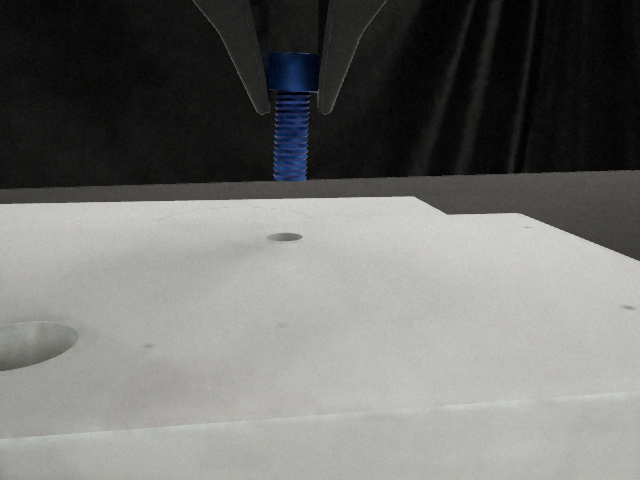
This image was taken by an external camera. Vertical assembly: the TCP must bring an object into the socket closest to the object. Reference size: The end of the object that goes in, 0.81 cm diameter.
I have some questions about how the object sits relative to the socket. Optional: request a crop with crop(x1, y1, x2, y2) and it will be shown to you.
crop(130, 70, 390, 330)
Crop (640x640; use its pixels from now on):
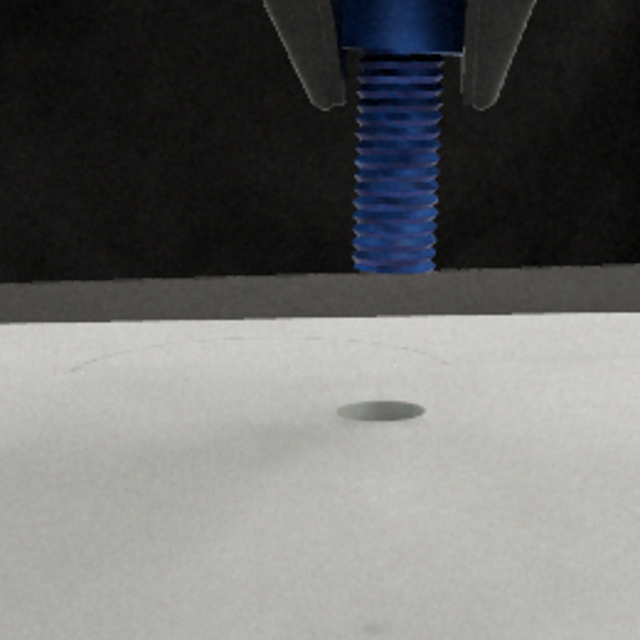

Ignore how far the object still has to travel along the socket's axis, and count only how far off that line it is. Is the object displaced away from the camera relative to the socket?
No

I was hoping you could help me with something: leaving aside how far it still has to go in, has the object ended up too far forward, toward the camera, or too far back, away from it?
forward

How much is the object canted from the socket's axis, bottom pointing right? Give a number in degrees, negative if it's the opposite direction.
-3

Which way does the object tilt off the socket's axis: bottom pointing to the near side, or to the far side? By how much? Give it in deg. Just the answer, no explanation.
Far side, 1 degree
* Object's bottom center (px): [393, 267]
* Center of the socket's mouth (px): [380, 409]
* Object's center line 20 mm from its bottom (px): [401, 53]
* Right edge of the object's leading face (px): [435, 269]
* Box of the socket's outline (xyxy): [336, 399, 424, 420]
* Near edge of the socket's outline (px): [380, 420]
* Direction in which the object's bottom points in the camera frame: [-0.05, 0.97, 0.25]
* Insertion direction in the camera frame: [-0.01, 0.97, 0.24]
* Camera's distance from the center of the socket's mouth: 14.3 cm
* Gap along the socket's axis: 15 mm
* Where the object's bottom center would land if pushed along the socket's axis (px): [393, 420]
